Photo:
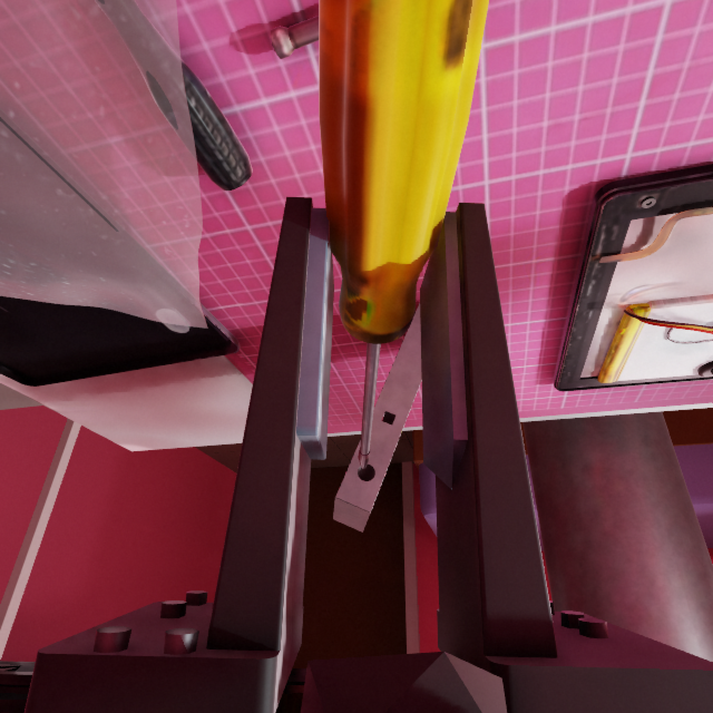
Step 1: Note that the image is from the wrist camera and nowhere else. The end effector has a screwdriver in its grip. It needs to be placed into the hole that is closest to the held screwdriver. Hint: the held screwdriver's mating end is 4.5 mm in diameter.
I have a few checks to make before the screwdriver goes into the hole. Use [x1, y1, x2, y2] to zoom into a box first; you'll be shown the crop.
[310, 410, 430, 530]
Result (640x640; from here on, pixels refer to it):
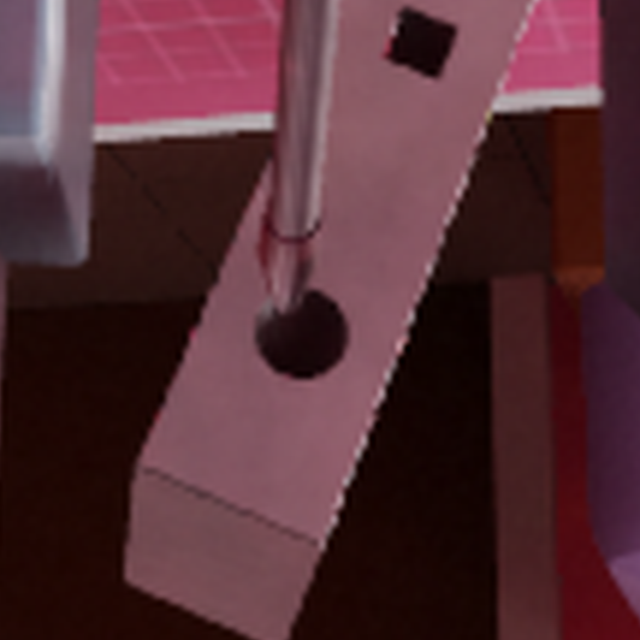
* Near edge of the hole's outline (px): (289, 378)
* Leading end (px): (285, 299)
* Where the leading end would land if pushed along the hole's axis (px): (270, 360)
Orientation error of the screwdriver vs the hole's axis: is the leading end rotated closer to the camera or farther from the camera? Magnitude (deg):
1 degree closer
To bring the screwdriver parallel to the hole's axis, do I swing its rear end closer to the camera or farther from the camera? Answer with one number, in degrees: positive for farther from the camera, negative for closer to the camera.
-1
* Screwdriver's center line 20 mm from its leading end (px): (292, 196)
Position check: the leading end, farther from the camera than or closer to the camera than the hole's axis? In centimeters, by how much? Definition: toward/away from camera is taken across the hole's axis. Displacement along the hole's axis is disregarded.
0.28 cm closer
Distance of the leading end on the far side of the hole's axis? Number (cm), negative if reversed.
-0.28
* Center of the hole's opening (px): (301, 333)
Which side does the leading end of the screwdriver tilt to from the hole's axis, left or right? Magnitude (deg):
3 degrees right
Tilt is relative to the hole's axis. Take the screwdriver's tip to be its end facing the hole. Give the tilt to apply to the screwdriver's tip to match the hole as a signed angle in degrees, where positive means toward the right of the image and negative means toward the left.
-3°
